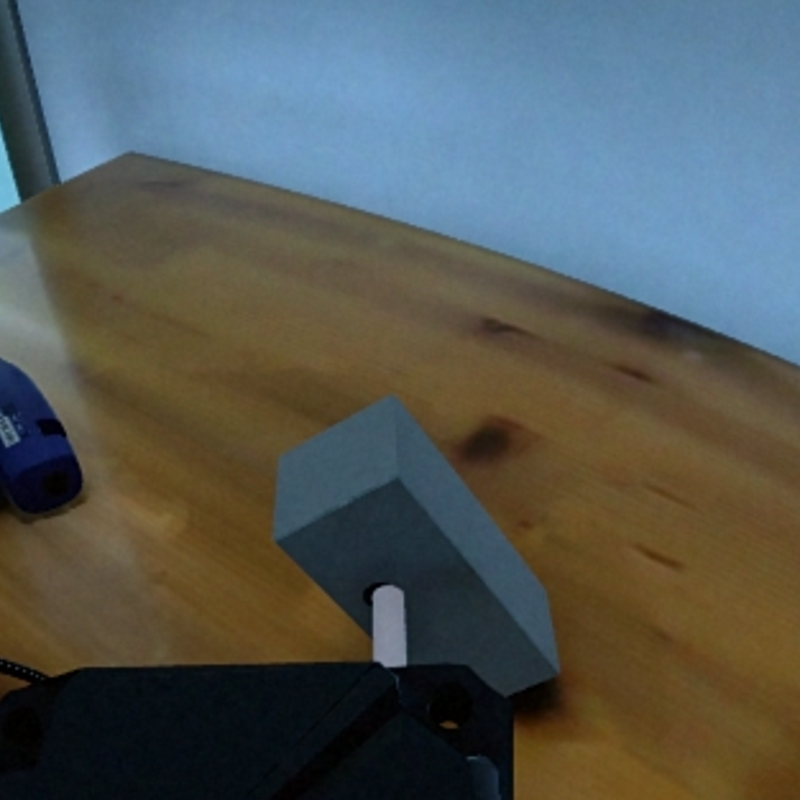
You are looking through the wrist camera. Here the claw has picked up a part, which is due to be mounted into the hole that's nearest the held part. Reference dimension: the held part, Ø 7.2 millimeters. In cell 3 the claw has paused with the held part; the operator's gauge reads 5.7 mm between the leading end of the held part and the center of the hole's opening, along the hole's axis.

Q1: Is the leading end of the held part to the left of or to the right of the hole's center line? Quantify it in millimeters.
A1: 2 mm right
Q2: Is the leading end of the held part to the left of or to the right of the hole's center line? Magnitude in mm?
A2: 2 mm right
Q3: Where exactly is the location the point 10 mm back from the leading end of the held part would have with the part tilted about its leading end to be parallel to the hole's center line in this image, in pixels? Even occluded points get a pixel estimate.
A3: (389, 626)
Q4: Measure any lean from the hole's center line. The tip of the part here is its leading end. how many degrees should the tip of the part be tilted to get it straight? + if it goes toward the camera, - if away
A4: -7°
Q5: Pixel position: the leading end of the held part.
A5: (388, 594)
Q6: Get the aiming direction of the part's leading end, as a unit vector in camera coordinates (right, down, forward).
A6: [-0.01, -0.82, 0.57]
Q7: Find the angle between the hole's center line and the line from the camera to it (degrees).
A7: 46
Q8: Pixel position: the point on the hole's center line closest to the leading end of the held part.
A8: (381, 613)
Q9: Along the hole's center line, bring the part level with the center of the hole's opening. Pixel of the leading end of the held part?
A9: (387, 577)
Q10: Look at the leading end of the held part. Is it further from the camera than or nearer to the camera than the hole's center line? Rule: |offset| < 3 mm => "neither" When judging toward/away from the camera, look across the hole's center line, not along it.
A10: nearer
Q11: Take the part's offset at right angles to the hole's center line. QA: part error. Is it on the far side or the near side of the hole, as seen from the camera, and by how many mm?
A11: Near side, 6 mm
